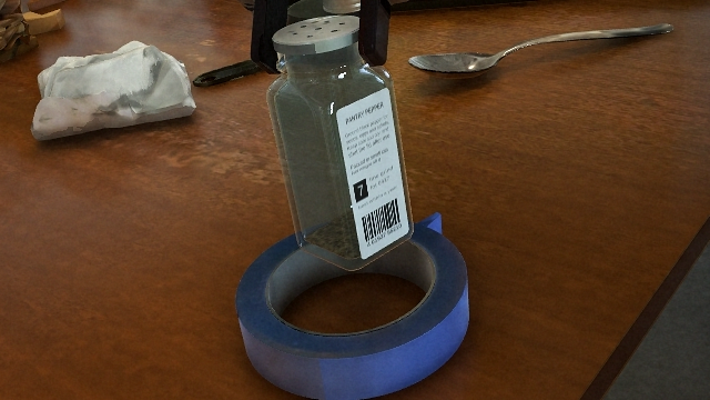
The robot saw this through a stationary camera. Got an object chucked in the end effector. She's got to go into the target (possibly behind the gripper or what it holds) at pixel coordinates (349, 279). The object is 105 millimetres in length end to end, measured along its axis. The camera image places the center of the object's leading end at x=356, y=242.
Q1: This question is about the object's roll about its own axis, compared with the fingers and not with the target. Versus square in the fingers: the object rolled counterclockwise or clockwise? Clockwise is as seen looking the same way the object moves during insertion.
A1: clockwise
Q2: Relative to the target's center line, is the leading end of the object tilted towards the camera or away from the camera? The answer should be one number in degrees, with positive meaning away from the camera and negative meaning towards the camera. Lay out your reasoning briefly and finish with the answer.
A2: If it were straight, the object would be seen about 56° from end-on
It's seen about 61° from end-on
Its top leans 61 - 56 = 5° away from the camera, so its leading end points towards the camera
=> -5
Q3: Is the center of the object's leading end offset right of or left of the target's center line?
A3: right
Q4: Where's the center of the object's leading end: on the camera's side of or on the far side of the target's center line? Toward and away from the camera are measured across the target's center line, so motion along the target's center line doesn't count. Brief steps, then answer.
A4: Leading end at x=356, y=242, target at x=349, y=279
Gap along the axis ≈ 8.4 mm
Pushed straight in, it lands at x=359, y=256
Its miss has a component of 20.4 px away from the camera
Scale that way ≈ 1.24 px/mm
Offset = 20.4 / 1.24 = 16.5 mm
=> far side
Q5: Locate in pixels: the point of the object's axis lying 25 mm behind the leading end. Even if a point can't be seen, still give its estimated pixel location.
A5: x=348, y=195
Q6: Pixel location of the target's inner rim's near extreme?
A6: x=358, y=332
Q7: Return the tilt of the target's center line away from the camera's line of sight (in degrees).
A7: 54
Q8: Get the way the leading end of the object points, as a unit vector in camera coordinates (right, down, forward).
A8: [0.16, 0.88, 0.44]
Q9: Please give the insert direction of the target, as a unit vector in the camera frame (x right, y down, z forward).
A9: [0.14, 0.84, 0.52]
